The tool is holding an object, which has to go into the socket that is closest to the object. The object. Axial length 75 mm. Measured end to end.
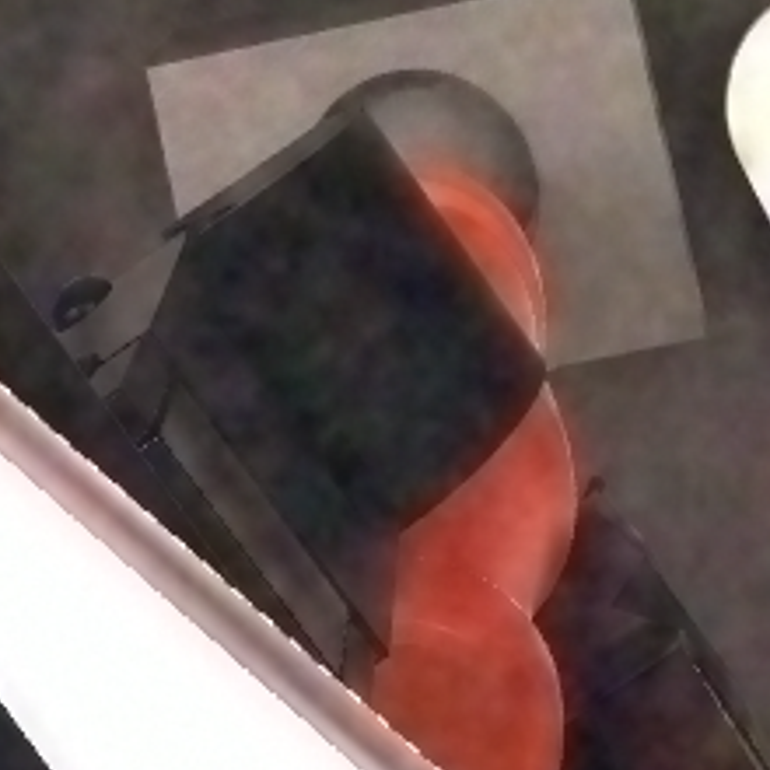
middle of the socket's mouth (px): (418, 195)
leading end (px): (404, 294)
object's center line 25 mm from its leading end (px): (404, 404)
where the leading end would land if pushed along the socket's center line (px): (422, 198)
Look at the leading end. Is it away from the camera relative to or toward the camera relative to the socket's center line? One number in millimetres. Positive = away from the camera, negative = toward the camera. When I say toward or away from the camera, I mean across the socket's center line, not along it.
0.2
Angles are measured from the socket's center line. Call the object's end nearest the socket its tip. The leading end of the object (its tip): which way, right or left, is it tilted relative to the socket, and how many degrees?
Left, 4°
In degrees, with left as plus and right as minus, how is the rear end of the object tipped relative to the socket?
-4°
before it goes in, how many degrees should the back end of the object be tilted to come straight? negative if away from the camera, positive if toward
+3°
